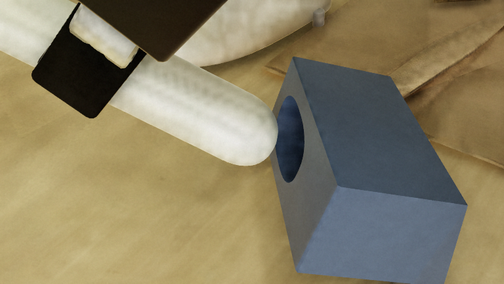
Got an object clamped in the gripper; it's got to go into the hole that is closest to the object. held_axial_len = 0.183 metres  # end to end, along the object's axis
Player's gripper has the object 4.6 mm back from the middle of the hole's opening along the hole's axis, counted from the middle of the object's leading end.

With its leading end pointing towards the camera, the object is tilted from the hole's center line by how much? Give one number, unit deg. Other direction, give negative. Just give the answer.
6

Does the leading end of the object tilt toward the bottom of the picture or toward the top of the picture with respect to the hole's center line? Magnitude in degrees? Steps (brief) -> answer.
Leading end at (275, 144)
50 mm back along its center line: (133, 74)
If it were straight, that would be at (119, 119)
The difference has a component of 46.9 px toward the top of the picture
At about 3.27 px/mm, that's 46.9 / 3.27 = 14.3 mm
Its back end leans asin(14.3 / 50) = 17° that way, so its leading end points toward the bottom of the picture
Answer: 17° down

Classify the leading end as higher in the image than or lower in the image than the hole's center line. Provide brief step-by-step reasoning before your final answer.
Leading end at (275, 144), hole at (288, 137)
Gap along the axis ≈ 4.6 mm
Pushed straight in, it lands at (288, 146)
Its miss has a component of 8.6 px toward the bottom of the picture
Scale that way ≈ 3.05 px/mm
Offset = 8.6 / 3.05 = 2.8 mm
Answer: Lower
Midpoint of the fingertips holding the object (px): (87, 66)
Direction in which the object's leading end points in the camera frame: [0.89, 0.43, 0.16]
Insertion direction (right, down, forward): [0.95, 0.15, 0.27]
